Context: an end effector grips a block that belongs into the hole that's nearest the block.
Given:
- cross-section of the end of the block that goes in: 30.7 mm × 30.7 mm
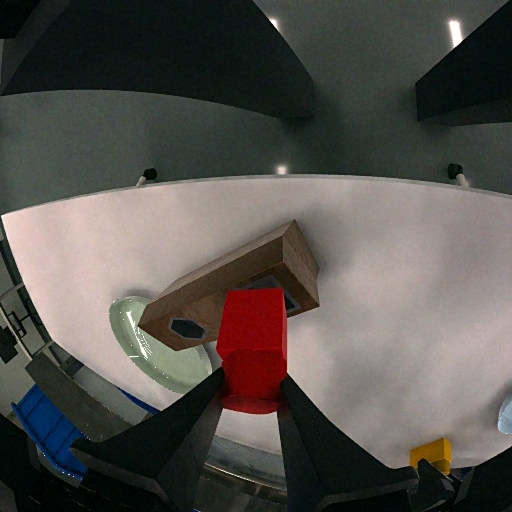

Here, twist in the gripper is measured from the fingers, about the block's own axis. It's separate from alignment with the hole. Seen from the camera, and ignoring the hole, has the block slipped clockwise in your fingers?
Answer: No
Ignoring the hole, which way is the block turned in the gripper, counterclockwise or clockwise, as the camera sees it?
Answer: It's turned counterclockwise in the gripper.
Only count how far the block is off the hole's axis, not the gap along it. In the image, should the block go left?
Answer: No
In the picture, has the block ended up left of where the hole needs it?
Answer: Yes
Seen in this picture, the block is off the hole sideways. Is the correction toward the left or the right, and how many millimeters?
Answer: Toward the right, 2 mm
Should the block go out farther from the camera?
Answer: Yes
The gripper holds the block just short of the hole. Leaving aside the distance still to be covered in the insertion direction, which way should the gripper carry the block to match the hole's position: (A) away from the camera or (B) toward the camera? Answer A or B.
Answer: A
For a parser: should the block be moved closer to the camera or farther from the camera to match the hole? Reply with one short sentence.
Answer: It should be moved farther from the camera.
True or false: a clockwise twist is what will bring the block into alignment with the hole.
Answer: False
